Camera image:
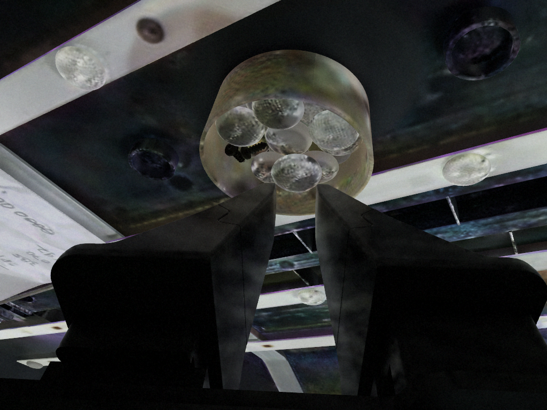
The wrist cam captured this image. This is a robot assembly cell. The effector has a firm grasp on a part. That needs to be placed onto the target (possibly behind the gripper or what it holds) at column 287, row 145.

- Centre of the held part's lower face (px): [296, 171]
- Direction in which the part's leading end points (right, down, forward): [0.06, -0.78, 0.63]
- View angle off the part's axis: 47°
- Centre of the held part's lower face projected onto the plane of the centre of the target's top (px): [299, 145]
